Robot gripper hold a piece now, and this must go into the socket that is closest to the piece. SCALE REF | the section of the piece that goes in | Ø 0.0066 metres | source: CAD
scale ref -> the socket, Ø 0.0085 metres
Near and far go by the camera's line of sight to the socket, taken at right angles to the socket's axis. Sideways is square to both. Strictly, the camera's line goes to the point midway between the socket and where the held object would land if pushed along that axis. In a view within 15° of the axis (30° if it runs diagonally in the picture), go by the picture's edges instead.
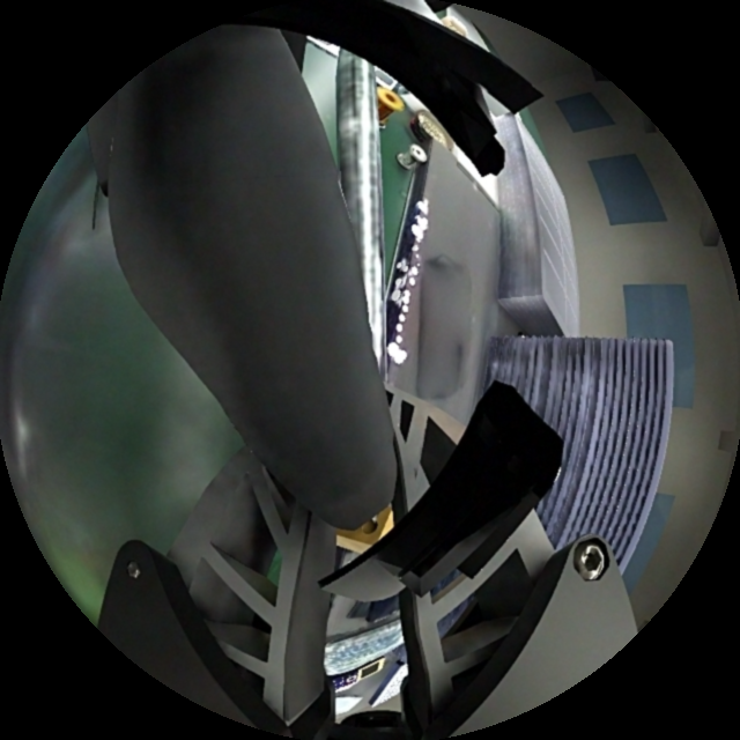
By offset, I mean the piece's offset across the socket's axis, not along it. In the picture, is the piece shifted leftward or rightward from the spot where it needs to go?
It's shifted rightward.
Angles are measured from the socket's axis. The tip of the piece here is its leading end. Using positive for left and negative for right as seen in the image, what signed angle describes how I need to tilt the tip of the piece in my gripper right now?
-20.6°
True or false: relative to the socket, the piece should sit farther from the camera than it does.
True
